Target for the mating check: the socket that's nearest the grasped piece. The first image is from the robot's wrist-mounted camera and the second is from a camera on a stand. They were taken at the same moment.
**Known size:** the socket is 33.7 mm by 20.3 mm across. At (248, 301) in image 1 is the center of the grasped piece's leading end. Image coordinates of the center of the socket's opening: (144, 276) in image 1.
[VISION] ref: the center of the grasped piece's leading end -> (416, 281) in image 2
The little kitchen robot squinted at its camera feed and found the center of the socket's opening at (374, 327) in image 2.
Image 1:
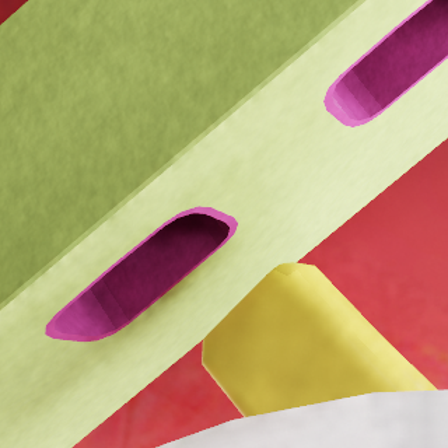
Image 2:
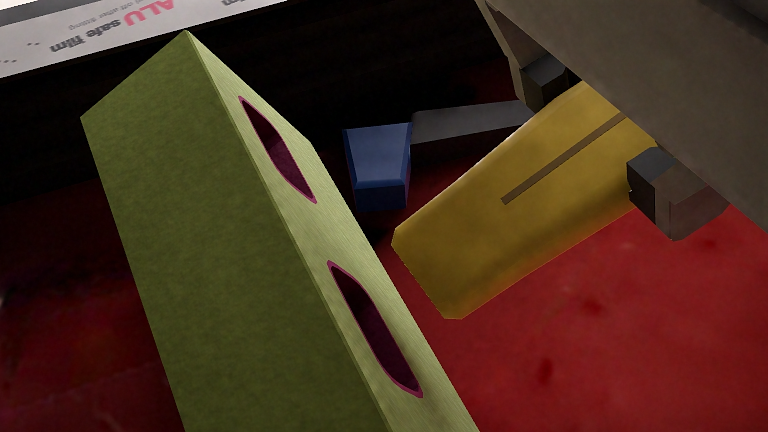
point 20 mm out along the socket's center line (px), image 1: (202, 364)
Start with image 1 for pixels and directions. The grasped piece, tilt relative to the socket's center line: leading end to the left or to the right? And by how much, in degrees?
left, 6.5 degrees
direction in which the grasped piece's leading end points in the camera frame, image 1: [-0.67, -0.73, 0.11]
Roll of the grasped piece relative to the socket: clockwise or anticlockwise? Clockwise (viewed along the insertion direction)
anticlockwise
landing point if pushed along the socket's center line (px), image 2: (378, 309)
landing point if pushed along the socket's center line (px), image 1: (214, 253)
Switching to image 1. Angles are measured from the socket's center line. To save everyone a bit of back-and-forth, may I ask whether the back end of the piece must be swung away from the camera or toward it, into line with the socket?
Toward
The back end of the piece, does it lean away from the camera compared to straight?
Yes
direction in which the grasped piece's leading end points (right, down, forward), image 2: [-0.81, 0.58, -0.02]
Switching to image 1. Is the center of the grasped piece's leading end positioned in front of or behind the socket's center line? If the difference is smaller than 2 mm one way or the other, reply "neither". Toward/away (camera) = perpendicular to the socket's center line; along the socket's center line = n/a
behind
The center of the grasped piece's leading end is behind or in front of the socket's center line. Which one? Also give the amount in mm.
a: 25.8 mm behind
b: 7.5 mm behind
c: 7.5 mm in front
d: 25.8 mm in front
b
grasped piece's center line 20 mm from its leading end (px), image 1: (317, 381)
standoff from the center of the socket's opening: 12.1 mm
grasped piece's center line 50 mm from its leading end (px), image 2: (580, 164)
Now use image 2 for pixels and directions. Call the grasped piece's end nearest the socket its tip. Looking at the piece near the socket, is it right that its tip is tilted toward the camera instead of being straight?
Yes
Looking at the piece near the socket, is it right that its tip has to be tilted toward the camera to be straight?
No
